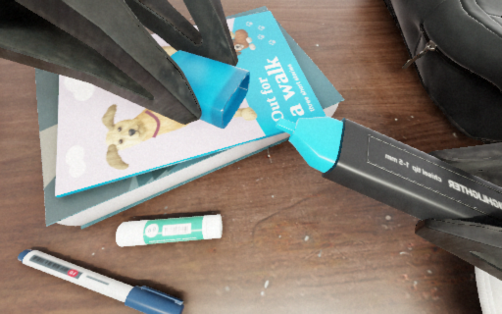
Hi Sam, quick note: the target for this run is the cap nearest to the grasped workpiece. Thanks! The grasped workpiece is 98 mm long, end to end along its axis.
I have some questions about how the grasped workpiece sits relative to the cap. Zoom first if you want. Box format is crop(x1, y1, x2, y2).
crop(200, 0, 410, 210)
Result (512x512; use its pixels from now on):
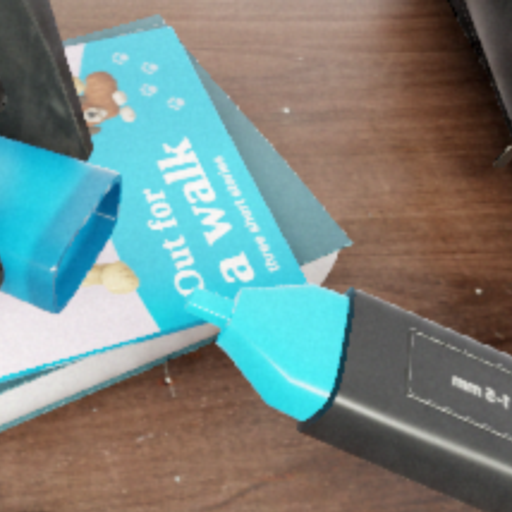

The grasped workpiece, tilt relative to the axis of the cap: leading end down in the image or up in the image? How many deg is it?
up, 3°

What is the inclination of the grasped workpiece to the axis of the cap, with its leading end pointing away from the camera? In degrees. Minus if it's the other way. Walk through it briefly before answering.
If it were straight, the grasped workpiece would be seen about 86° from end-on
It's seen about 91° from end-on
Its tail end leans 91 - 86 = 5° away from the camera, so its leading end points toward the camera
Answer: -5

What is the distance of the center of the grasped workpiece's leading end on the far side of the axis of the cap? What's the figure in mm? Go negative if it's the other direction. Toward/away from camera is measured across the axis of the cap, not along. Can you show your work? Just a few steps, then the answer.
Leading end at (185,296), cap at (89,243)
Gap along the axis ≈ 17.6 mm
Pushed straight in, it lands at (90,260)
Its miss has a component of 6.1 px away from the camera
Scale that way ≈ 1.72 px/mm
Offset = 6.1 / 1.72 = 3.5 mm
Answer: 3.5

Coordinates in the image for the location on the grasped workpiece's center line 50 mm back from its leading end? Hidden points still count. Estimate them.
(462,417)

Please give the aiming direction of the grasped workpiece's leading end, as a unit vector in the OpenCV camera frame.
[-0.91, -0.41, 0.03]

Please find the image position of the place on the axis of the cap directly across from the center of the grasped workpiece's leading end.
(190,280)

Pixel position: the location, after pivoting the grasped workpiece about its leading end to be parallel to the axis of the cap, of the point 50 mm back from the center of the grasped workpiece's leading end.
(486,409)
